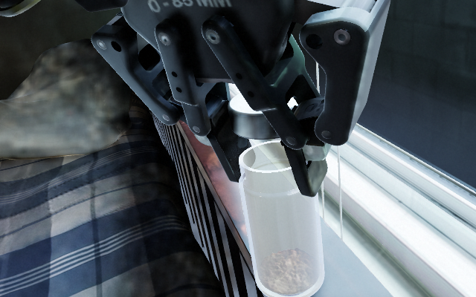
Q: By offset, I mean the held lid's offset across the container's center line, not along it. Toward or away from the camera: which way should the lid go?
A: Toward the camera
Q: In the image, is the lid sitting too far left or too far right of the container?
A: Right
